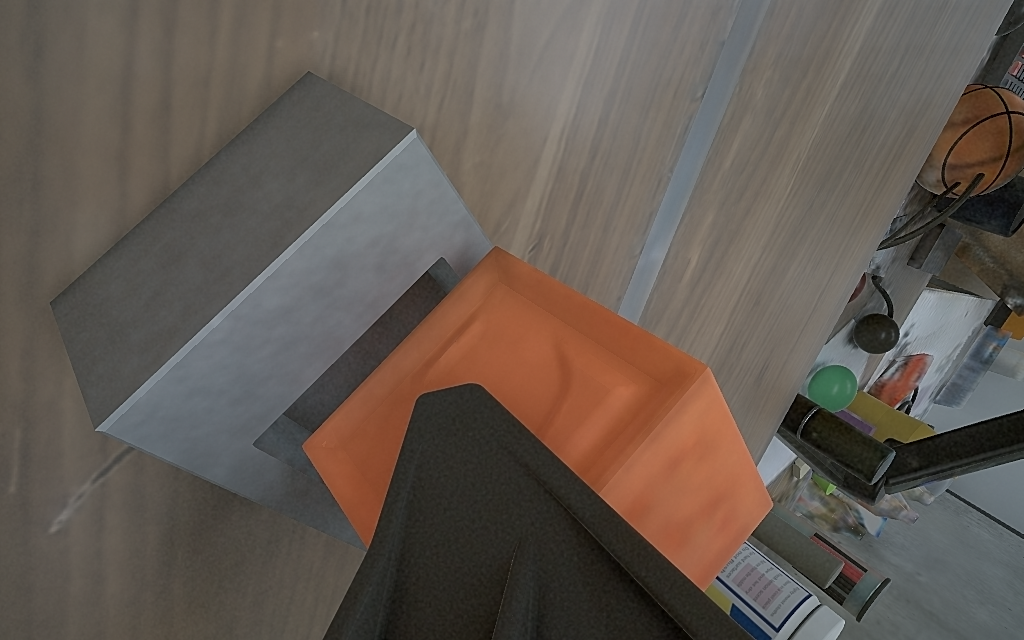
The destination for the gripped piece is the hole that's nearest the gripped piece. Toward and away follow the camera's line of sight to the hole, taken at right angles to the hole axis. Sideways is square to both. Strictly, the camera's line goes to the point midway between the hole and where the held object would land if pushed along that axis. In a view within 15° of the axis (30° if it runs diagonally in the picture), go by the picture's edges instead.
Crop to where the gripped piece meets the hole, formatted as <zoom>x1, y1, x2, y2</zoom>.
<zoom>70, 50, 660, 640</zoom>
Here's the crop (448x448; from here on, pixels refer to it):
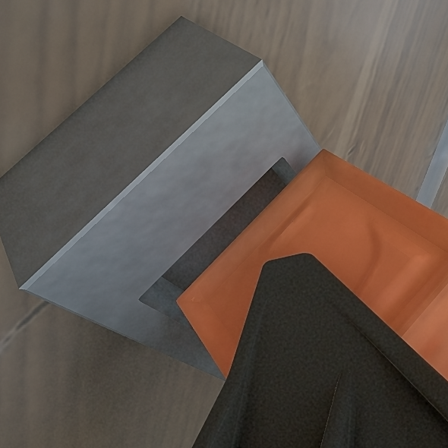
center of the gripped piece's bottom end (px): (303, 271)
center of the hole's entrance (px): (262, 268)
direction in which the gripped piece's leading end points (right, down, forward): [-0.58, -0.40, 0.71]
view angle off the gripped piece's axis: 46.8 deg
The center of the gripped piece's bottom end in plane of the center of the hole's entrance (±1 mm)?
no
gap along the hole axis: 16 mm
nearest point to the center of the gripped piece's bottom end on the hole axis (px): (289, 297)
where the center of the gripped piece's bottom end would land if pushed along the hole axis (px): (274, 242)
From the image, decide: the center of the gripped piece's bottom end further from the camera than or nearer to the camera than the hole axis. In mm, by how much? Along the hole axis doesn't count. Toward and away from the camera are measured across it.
nearer, 5 mm
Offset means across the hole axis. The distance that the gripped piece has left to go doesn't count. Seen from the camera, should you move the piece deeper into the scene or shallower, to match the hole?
Deeper
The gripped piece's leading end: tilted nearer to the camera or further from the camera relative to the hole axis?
further
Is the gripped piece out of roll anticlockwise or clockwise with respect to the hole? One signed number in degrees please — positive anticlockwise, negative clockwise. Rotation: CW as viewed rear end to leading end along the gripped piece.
+0.4
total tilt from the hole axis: 6.2 deg
